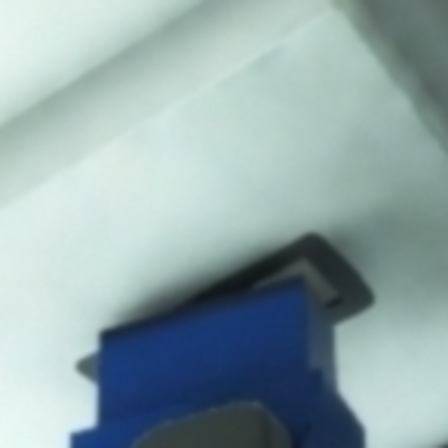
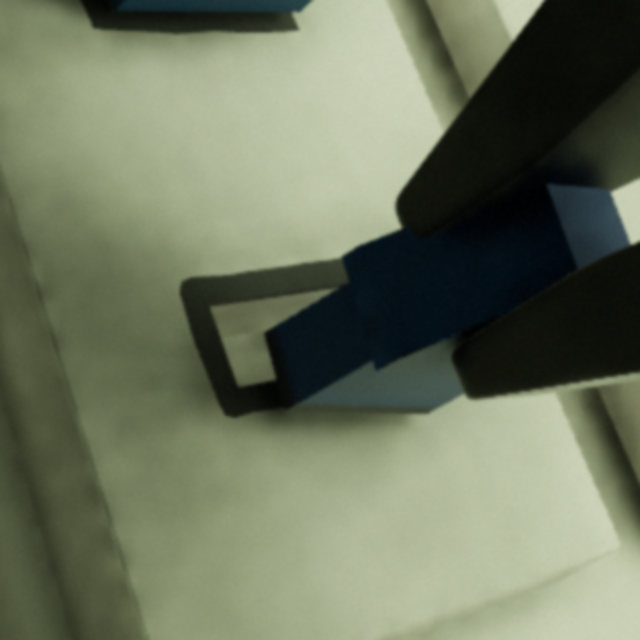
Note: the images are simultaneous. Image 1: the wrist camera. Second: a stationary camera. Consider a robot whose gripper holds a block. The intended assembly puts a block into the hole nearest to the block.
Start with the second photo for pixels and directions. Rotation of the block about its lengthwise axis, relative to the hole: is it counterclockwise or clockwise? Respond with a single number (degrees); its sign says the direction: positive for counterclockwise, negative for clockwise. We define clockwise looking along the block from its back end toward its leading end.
-6
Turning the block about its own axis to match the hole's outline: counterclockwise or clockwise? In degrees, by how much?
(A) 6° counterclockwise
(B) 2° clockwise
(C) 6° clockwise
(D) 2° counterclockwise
A
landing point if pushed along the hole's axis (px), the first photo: [207, 295]
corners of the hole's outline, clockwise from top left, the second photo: [207, 302], [382, 277], [412, 354], [237, 388]
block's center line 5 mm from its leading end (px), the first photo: [216, 374]
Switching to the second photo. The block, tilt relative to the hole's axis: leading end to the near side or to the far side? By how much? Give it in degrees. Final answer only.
near side, 11°
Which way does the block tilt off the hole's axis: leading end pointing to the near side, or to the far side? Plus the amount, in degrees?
near side, 11°
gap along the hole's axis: 3.2 mm
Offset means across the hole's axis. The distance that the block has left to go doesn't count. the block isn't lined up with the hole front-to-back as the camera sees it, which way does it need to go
back, away from the camera
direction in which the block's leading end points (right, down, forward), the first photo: [-0.03, -0.81, 0.58]
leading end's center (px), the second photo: [349, 375]
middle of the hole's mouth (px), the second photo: [314, 329]
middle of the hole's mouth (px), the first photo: [229, 332]
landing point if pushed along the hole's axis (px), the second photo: [326, 391]
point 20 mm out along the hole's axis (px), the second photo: [457, 219]
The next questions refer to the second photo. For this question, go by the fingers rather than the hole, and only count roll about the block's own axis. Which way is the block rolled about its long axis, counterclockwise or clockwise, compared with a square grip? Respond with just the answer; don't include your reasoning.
clockwise
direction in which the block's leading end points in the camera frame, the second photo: [-0.77, 0.51, 0.39]
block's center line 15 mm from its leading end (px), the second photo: [488, 295]
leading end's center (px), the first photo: [215, 324]
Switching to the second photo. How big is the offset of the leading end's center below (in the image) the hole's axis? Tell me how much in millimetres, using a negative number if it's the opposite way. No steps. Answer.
4.7
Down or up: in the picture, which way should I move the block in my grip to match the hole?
up
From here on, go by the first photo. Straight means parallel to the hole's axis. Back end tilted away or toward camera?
away
